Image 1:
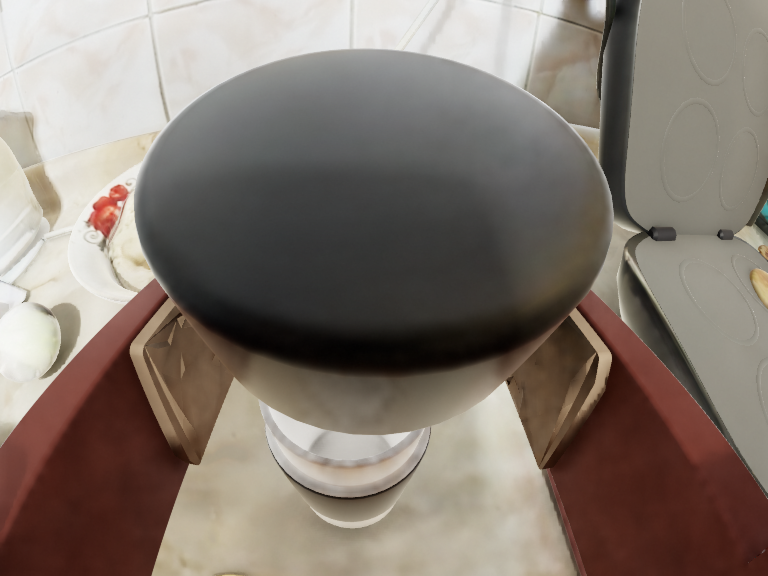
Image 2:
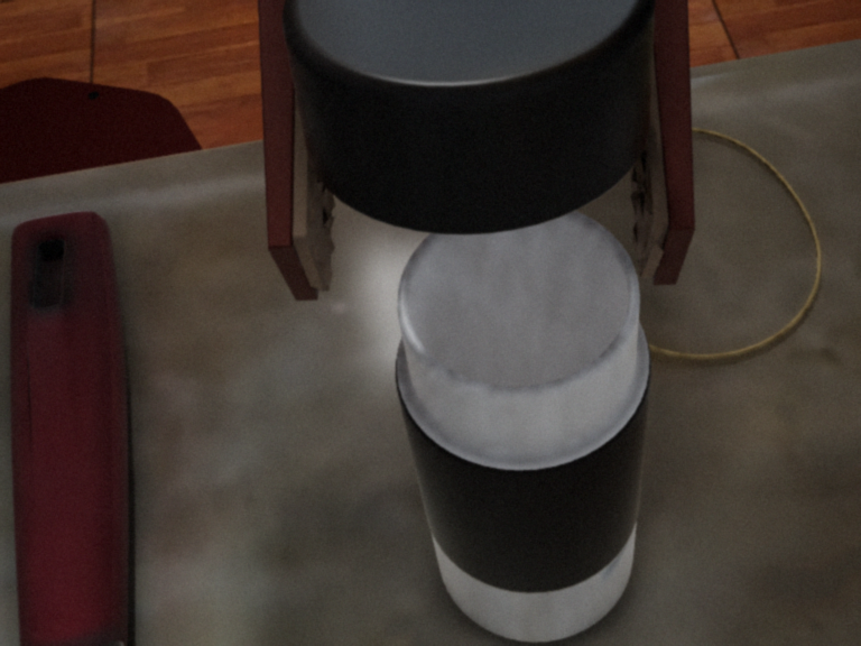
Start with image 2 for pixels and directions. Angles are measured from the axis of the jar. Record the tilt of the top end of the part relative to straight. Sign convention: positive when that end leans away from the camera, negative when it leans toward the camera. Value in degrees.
10°
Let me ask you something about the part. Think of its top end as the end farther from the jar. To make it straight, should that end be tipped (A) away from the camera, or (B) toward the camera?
B
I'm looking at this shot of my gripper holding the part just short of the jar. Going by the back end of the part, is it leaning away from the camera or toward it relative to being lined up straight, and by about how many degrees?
Away from the camera, 10°
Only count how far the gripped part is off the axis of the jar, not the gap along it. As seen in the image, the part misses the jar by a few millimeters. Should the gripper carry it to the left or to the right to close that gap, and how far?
To the right, 5 mm
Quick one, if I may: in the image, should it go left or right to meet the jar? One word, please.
right
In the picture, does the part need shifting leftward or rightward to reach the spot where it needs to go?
It needs shifting rightward.
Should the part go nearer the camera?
Yes
